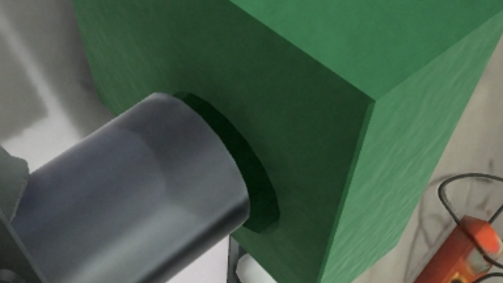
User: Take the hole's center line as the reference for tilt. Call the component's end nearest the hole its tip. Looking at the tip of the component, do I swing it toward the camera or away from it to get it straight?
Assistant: Toward

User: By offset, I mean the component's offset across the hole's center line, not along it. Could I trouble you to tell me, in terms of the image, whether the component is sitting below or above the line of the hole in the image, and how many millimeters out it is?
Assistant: Above, 4.7 mm

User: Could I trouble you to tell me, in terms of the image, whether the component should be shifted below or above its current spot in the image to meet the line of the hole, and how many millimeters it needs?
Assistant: Below, 4.7 mm

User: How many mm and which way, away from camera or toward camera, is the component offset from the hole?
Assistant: 9.0 mm toward the camera.

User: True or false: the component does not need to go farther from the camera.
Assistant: False

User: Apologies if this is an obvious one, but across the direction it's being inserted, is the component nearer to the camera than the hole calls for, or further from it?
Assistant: nearer
